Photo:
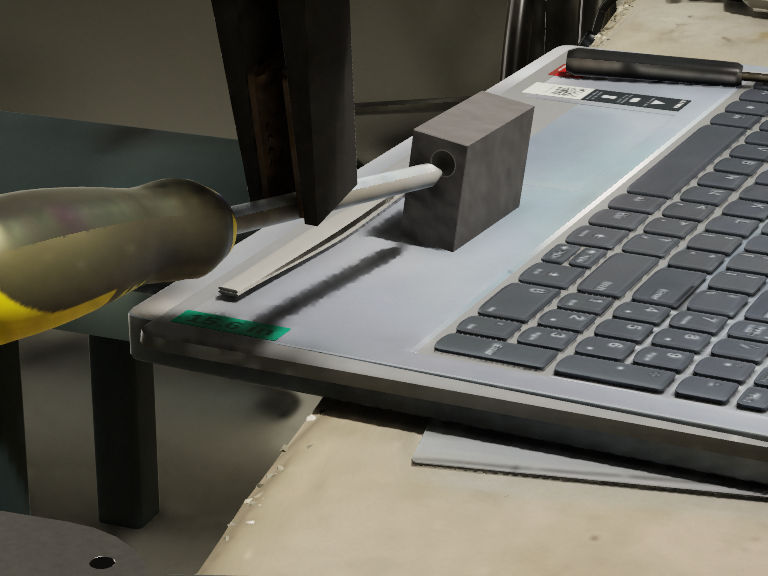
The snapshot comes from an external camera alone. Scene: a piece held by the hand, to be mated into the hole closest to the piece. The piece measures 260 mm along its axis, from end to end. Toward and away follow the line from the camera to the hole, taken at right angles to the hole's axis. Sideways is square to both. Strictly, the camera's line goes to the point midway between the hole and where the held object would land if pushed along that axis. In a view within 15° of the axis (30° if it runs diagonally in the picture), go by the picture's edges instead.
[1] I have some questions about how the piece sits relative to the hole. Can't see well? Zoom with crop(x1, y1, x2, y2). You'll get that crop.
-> crop(390, 120, 490, 220)
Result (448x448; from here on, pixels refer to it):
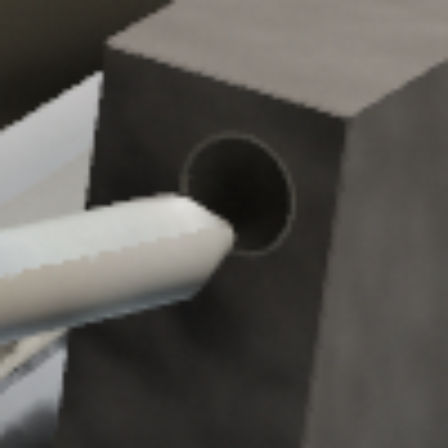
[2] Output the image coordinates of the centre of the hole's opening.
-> (237, 195)
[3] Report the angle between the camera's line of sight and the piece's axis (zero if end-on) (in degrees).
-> 26.6 degrees
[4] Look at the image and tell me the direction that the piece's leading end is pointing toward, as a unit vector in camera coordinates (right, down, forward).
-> [0.46, -0.15, 0.88]
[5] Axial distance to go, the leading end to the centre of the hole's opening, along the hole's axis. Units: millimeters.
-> 2 mm
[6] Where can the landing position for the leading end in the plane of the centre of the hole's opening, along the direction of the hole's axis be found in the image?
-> (234, 228)
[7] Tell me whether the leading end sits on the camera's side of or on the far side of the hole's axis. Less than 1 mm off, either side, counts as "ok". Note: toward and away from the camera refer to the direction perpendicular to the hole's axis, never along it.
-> Far side
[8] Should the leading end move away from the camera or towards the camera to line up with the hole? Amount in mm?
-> Towards, 2 mm
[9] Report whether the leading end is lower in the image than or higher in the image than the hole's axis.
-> Lower
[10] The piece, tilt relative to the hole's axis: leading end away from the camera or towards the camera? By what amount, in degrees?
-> Away, 6.8 degrees
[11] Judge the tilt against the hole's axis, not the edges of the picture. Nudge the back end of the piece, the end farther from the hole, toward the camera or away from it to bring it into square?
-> Away from it
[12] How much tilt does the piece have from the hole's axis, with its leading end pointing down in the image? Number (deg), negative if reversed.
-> 8.1
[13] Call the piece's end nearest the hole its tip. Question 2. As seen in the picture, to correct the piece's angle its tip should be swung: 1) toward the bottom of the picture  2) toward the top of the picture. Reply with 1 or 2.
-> 2
